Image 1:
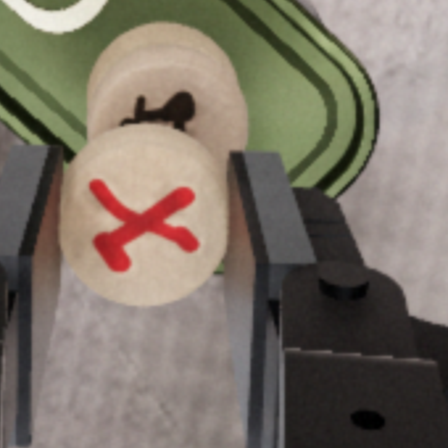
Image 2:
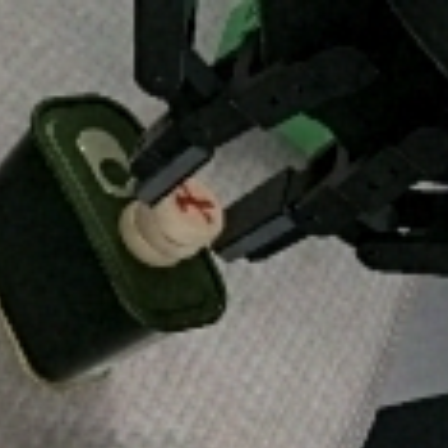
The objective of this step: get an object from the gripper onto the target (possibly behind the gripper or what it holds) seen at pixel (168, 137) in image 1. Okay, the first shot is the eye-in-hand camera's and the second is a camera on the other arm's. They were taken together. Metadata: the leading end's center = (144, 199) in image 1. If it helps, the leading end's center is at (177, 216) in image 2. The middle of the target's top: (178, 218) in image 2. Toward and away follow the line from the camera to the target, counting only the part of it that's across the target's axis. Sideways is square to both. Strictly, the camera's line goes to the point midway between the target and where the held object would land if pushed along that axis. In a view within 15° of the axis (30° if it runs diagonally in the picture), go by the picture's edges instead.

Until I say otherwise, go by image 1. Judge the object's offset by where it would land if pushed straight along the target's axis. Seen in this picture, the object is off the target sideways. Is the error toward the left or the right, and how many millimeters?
Toward the left, 3.5 mm
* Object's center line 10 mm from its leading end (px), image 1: (143, 228)
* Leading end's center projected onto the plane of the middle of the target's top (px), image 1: (144, 177)
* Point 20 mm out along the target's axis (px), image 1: (170, 195)
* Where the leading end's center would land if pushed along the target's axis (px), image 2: (165, 225)
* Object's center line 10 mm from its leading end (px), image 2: (194, 204)
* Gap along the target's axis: 7.7 mm
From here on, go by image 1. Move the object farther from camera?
No
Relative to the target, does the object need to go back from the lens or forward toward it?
Forward toward the lens, 6.2 mm.
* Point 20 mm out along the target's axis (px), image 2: (210, 195)
